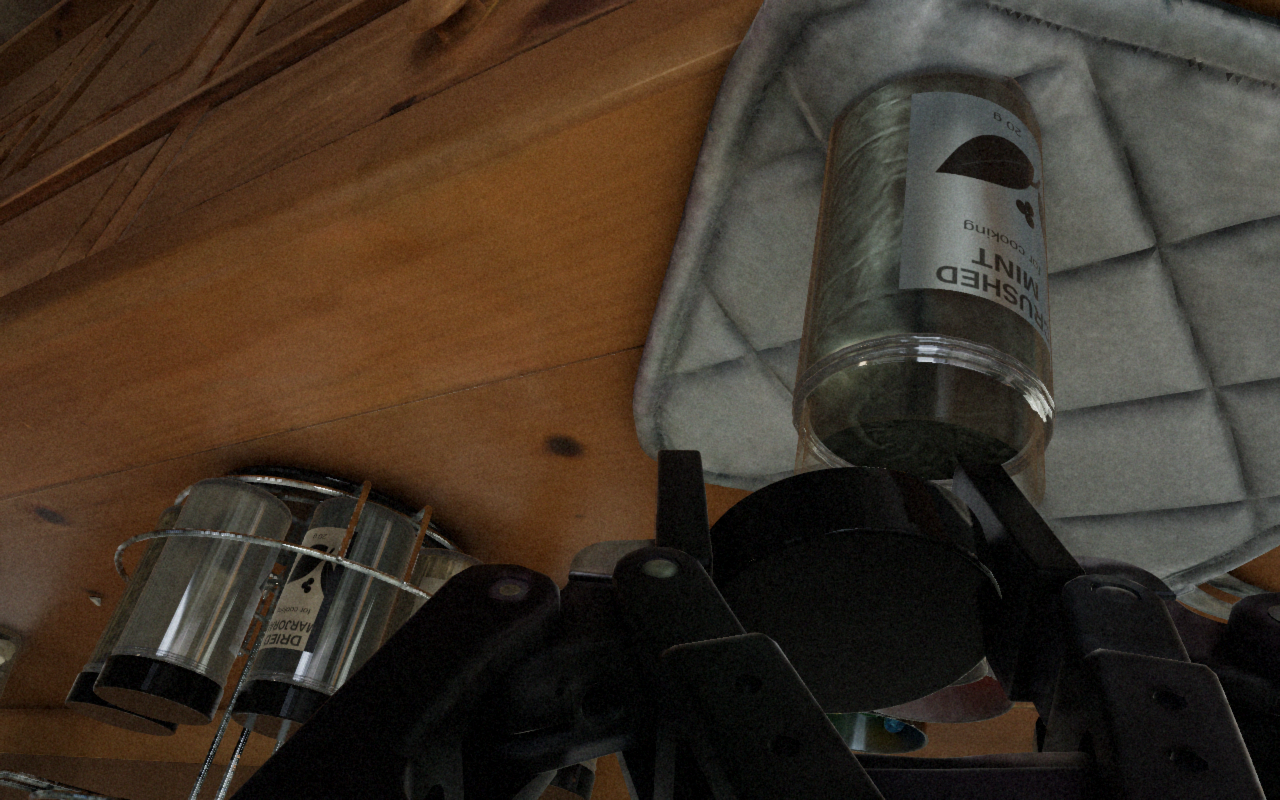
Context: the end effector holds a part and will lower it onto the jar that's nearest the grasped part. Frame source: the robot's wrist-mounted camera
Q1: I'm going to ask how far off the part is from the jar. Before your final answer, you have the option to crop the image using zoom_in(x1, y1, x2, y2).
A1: zoom_in(510, 90, 1220, 800)
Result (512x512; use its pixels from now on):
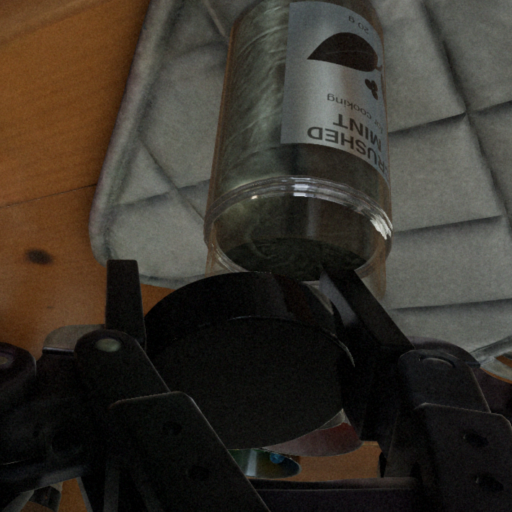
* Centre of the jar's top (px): (292, 285)
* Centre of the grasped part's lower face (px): (237, 344)
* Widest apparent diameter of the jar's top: 183 px
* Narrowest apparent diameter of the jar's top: 92 px
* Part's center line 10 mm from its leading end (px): (243, 381)
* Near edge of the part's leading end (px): (233, 271)
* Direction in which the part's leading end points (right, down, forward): [0.02, -0.65, 0.76]
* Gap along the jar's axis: 17.5 mm
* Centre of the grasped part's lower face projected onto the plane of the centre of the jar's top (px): (243, 276)
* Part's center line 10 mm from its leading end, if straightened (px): (233, 387)

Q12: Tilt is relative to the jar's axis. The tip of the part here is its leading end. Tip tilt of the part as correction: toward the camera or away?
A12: As correction, the tip should be tilted 13.1° toward the camera.

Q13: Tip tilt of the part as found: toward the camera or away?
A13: As found, the tip is tilted 13.1° away from the camera.

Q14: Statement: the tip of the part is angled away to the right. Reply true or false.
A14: false

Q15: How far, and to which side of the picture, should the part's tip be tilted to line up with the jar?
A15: 12.2° to the right

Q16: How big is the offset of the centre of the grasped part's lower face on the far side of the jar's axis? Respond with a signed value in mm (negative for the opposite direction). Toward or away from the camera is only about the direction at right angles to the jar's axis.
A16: -2.1

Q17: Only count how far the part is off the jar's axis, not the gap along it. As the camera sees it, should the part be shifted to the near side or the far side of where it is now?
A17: the far side
